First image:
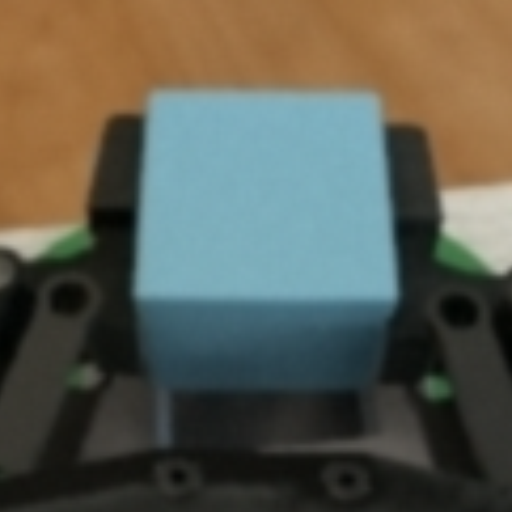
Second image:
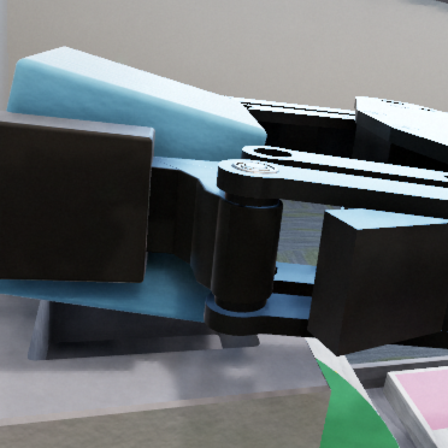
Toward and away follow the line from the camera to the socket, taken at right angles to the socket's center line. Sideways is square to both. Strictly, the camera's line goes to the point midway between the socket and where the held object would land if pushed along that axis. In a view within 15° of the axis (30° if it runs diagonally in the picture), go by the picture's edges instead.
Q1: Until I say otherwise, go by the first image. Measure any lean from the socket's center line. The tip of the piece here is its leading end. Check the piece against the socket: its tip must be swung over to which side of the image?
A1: Right

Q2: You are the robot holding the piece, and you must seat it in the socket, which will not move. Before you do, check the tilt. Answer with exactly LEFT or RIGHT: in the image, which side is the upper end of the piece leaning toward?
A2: RIGHT

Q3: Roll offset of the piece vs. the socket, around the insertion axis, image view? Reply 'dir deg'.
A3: cw 4

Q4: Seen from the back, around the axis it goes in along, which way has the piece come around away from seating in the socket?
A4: Clockwise

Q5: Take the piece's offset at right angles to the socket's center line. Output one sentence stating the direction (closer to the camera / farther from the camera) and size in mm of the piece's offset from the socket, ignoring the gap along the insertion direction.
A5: The piece is 6 mm farther from the camera.

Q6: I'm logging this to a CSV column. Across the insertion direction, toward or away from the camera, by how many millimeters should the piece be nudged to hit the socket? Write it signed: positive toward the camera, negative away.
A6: 6

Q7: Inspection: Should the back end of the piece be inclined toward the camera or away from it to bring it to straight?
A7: The back end should be inclined 10° away from the camera.
